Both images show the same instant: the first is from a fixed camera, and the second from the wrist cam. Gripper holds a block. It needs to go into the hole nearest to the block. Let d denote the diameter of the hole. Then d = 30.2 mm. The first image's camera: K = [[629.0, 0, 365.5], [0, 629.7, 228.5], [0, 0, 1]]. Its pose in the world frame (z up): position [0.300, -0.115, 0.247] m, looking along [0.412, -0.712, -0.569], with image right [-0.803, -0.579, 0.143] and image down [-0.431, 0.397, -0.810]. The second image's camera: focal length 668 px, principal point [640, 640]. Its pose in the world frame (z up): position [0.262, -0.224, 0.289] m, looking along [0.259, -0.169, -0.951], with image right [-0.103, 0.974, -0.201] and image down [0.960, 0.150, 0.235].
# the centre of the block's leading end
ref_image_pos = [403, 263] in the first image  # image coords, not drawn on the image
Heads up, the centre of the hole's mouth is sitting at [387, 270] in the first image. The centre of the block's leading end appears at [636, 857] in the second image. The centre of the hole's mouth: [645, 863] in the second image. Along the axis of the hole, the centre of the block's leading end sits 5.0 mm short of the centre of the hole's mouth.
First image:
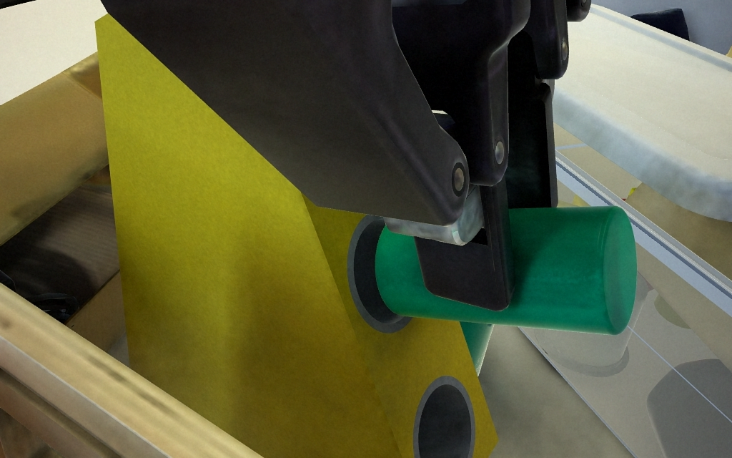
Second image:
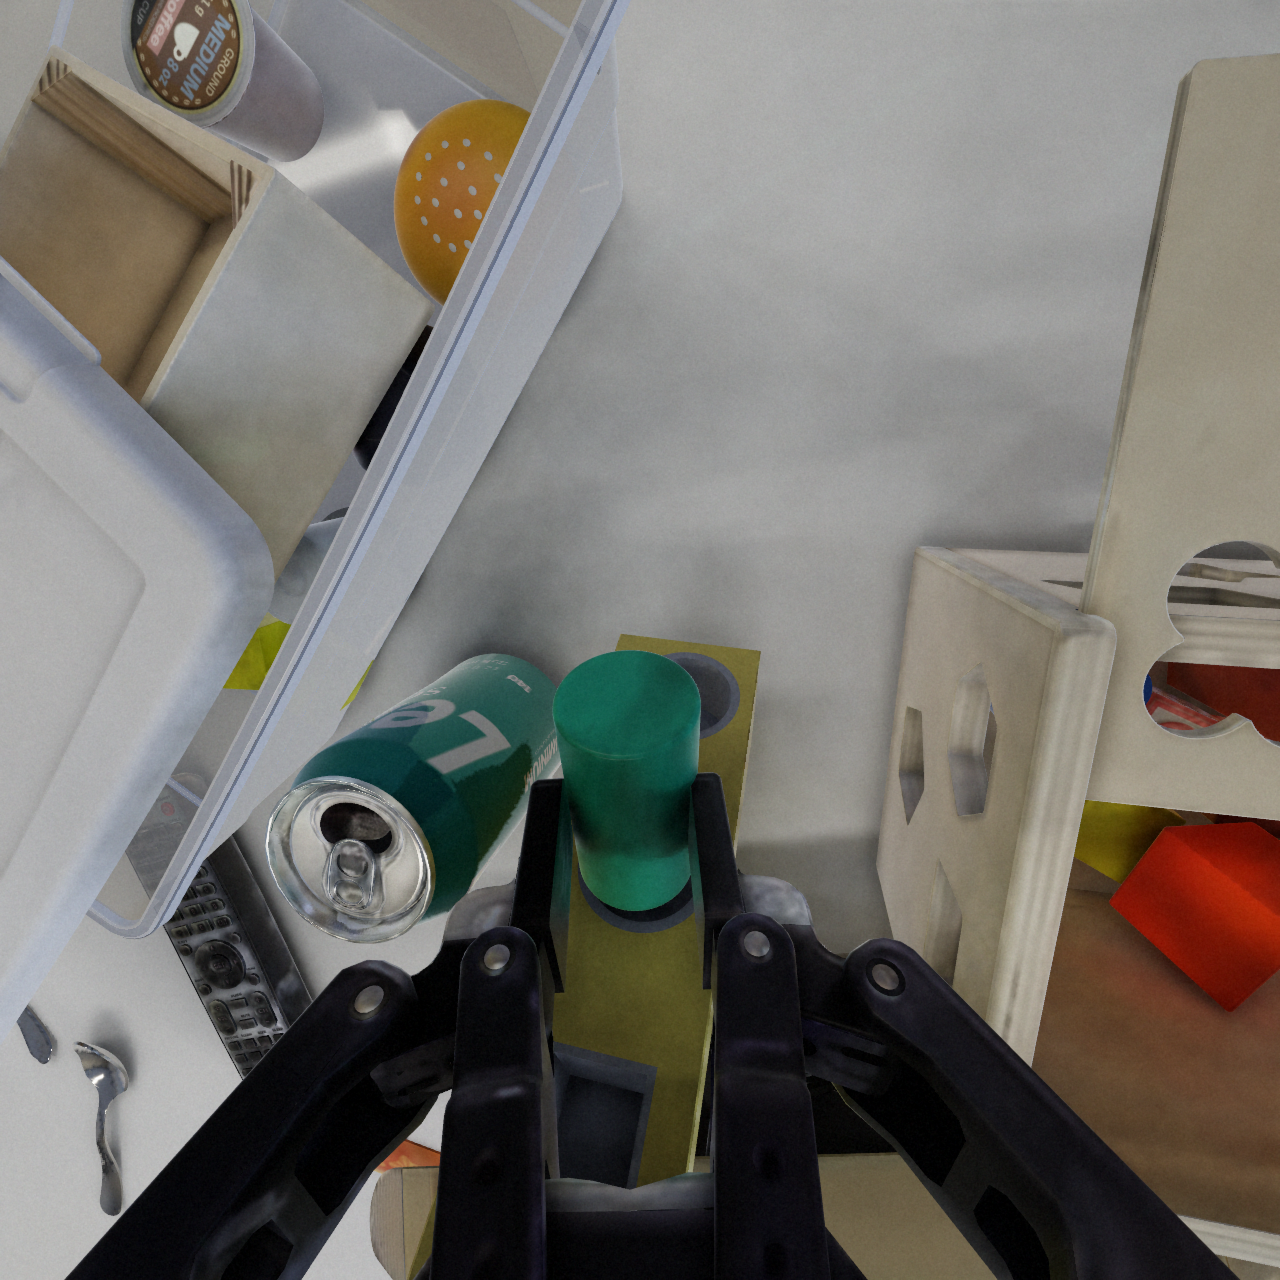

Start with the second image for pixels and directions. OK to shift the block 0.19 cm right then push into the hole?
No. Swing the block's rear end 2 deg left and 5 deg toward the camera, pivoting on its leading end. Then make that move, and guide it straight in.
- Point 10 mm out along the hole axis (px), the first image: [416, 268]
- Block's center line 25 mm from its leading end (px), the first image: [483, 265]
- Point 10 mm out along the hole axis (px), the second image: [642, 846]
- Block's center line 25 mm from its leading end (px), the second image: [632, 800]
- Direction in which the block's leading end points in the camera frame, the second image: [0.04, 0.74, 0.67]
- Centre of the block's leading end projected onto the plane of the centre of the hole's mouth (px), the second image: [638, 865]
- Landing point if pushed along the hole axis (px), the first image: [389, 265]

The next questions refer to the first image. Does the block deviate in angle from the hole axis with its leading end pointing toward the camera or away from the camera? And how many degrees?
2 deg toward

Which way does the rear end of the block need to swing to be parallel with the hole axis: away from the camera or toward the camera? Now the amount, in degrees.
2 deg toward

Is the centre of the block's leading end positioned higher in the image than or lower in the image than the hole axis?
Higher

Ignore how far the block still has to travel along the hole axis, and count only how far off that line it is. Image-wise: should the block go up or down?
Down
